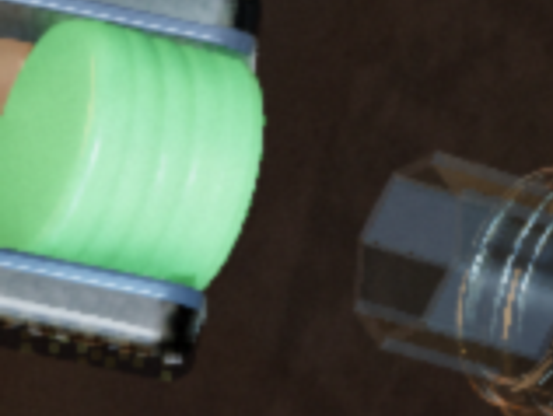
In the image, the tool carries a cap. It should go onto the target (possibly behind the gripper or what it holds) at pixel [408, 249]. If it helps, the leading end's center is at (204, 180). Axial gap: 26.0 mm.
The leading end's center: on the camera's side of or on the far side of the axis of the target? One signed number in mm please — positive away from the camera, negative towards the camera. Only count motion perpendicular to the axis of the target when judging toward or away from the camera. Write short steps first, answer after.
Leading end at (204, 180), target at (408, 249)
Gap along the axis ≈ 26.0 mm
Pushed straight on, it lands at (426, 247)
Its miss has a component of 16.6 px towards the camera
Scale that way ≈ 5.09 px/mm
Offset = 16.6 / 5.09 = 3.3 mm
Answer: -3.3
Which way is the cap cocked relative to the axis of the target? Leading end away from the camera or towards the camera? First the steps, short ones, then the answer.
Leading end at (204, 180)
10 mm back along its center line: (111, 155)
If it were straight, that would be at (116, 154)
The difference has a component of 4.6 px away from the camera
At about 4.79 px/mm, that's 4.6 / 4.79 = 1.0 mm
Its rear end leans asin(1.0 / 10) = 6° that way, so its leading end points towards the camera
Answer: Towards
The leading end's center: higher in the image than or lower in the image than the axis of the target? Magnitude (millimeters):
0.7 mm higher
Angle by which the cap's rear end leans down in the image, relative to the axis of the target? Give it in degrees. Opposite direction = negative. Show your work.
Leading end at (204, 180)
10 mm back along its center line: (111, 155)
If it were straight, that would be at (116, 154)
The difference has a component of 2.8 px down in the image
At about 10.45 px/mm, that's 2.8 / 10.45 = 0.3 mm
Its rear end leans asin(0.3 / 10) = 2° that way, so its leading end points up in the image
Answer: 2
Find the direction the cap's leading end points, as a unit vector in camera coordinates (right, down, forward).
[0.83, 0.27, 0.48]
